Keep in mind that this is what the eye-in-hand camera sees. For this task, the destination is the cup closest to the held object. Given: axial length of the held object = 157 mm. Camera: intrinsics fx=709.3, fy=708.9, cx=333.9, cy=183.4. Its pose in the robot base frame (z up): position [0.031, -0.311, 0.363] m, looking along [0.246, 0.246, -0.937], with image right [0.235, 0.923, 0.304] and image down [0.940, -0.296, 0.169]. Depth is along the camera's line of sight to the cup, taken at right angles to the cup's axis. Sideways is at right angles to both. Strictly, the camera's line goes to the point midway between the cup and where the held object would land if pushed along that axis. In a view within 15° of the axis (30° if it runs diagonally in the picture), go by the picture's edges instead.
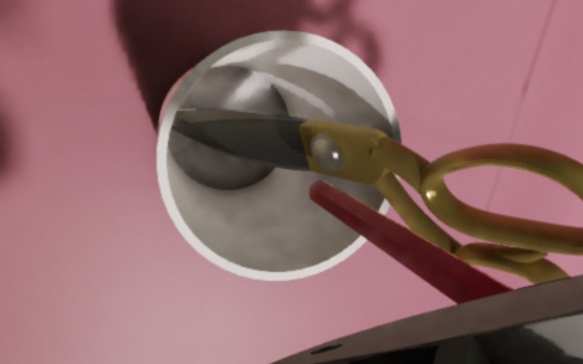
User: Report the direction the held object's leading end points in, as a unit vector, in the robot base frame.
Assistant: [0.01, 0.01, -1.00]

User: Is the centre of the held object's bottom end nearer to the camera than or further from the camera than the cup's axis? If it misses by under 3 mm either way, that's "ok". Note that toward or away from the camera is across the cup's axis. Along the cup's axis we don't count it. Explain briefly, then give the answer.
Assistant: Leading end at (320, 191), cup at (285, 158)
Gap along the axis ≈ 0.2 mm
Pushed straight in, it lands at (320, 191)
Its miss has a component of 46.5 px further from the camera
Scale that way ≈ 2.85 px/mm
Offset = 46.5 / 2.85 = 16.3 mm
So: further

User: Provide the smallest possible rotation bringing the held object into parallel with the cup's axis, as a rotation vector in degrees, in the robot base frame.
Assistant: [-1, 1, 0]

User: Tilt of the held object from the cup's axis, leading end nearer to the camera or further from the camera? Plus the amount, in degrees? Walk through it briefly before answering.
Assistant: If it were straight, the held object would be seen about 20° from end-on
It's seen about 19° from end-on
Its back end leans 20 - 19 = 1° nearer to the camera, so its leading end points further from the camera
So: 1° further

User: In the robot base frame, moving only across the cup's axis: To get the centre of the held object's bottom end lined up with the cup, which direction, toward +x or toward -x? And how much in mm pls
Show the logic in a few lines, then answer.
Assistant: Move toward the bottom of the picture ≈ -3.4 mm, along [0.68, -0.73, 0.00]
Move further from the camera ≈ -16.3 mm, along [0.73, 0.68, 0.00]
x: -3.4 × 0.68 + -16.3 × 0.73 = -14.2 mm
So: 14.2 mm -x

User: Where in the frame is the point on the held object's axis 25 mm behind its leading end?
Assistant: (342, 206)

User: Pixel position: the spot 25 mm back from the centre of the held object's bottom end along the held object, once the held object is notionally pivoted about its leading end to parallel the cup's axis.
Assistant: (344, 206)
